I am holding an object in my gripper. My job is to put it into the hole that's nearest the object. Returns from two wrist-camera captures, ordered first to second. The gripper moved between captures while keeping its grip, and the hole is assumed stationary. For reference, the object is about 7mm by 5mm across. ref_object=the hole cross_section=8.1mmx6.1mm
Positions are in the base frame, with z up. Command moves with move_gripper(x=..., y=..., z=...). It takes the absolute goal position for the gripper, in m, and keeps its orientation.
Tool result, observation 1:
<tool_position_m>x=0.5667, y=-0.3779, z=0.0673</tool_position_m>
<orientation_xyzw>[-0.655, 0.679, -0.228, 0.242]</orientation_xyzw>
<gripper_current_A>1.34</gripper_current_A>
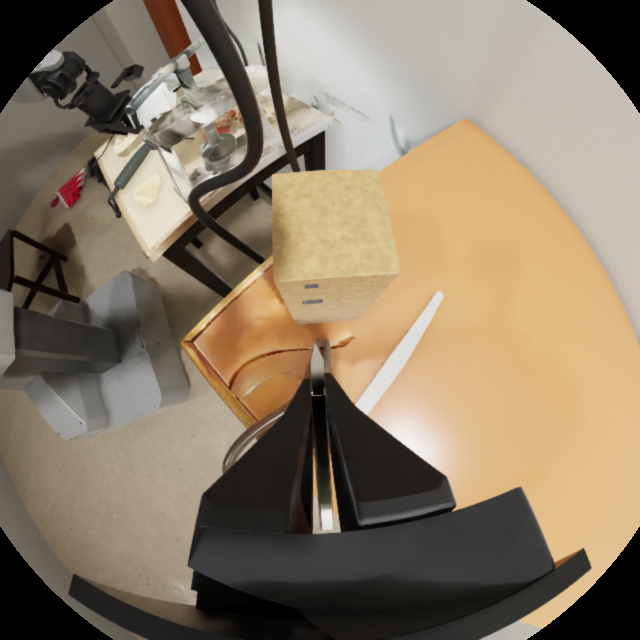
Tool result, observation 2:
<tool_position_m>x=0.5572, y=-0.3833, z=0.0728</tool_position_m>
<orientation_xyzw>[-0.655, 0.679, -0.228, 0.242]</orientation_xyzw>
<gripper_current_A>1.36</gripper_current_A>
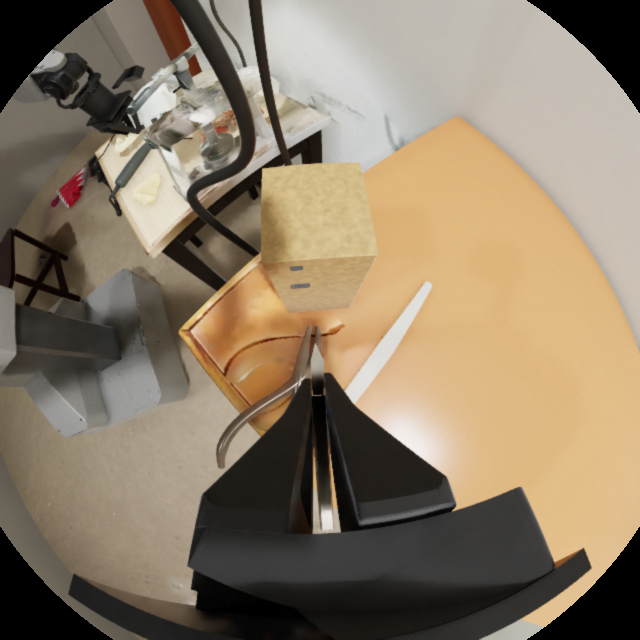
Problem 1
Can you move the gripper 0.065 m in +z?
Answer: move_gripper(x=0.5572, y=-0.3833, z=0.1378)
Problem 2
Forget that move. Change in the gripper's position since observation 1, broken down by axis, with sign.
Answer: x=-0.0095, y=-0.0054, z=0.0055
